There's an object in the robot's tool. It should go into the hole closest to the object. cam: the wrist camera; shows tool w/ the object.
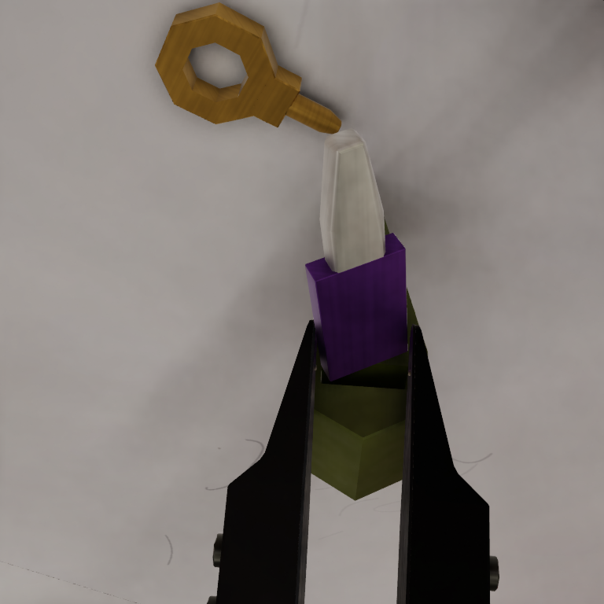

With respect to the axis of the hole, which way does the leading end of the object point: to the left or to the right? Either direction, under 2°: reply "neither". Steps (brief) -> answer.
Leading end at (364, 358)
50 mm back along its center line: (345, 148)
If it were straight, that would be at (387, 151)
The difference has a component of 41.9 px to the left
At about 6.73 px/mm, that's 41.9 / 6.73 = 6.2 mm
Its tail end leans asin(6.2 / 50) = 7° that way, so its leading end points to the right
Answer: Right
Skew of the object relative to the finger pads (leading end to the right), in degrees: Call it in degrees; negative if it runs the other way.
6
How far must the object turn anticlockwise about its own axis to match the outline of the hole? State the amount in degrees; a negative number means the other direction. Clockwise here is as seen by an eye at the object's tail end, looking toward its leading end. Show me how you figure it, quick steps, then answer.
Across its leading end, its midline runs from (325, 373) to (402, 343)
Matched to the hole, that would run from (322, 358) to (407, 358)
So it's rolled about 26° anticlockwise
Answer: -26
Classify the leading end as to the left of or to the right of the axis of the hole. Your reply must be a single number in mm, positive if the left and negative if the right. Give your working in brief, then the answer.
Leading end at (364, 358), hole at (364, 374)
Gap along the axis ≈ 5.6 mm
Pushed straight in, it lands at (362, 375)
Its miss has a component of 2.1 px to the left
Scale that way ≈ 4.89 px/mm
Offset = 2.1 / 4.89 = 0.4 mm
Answer: 0.4
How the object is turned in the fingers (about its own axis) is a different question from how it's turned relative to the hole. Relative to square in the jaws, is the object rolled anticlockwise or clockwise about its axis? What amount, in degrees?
27° anticlockwise
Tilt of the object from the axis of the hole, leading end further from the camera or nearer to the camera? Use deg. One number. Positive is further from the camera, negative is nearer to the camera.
-1
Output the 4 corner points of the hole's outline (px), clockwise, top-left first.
(322, 360), (408, 366), (409, 389), (320, 383)
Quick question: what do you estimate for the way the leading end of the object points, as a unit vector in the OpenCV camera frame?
[0.12, 0.69, 0.72]
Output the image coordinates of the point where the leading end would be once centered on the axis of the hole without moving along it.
(366, 357)
